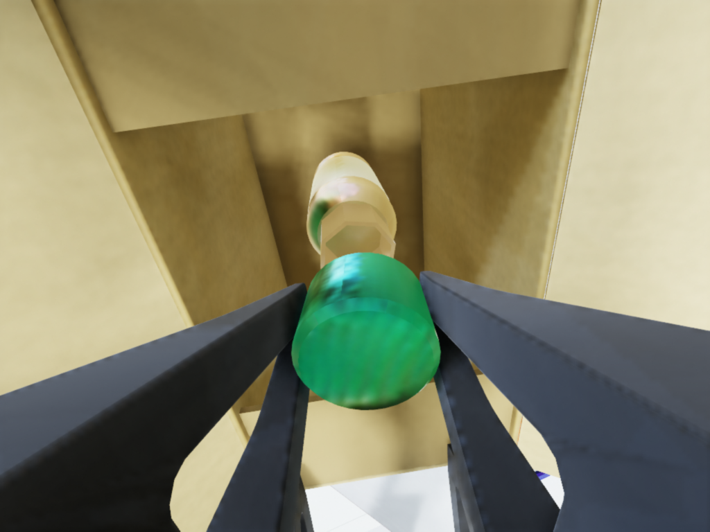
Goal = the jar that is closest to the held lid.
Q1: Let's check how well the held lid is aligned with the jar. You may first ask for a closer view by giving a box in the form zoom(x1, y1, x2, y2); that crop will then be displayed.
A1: zoom(210, 140, 470, 400)
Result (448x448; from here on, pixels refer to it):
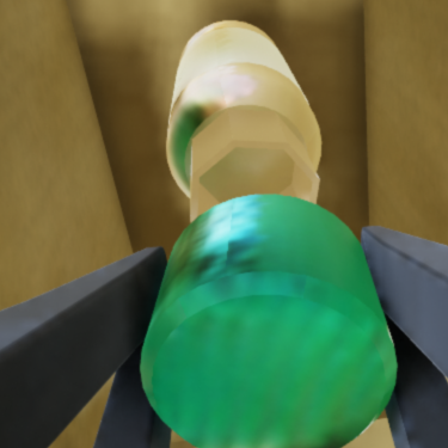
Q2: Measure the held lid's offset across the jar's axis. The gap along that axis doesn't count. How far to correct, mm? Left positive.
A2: -0.8 mm
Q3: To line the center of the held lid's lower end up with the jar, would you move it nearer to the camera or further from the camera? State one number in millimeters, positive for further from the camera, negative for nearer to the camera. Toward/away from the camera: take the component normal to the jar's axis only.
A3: -1.7
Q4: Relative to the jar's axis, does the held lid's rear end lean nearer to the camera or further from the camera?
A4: Nearer
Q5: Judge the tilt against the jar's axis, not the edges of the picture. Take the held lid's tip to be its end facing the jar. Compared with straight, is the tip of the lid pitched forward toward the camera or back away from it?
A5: The tip is pitched back away from the camera.
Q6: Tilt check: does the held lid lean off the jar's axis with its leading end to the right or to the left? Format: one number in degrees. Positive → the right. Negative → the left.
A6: 5
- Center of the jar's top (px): (254, 201)
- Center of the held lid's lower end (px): (267, 283)
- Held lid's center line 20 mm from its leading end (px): (271, 371)
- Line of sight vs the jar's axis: 27°
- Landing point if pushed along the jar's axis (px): (252, 209)
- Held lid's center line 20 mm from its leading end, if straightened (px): (286, 373)
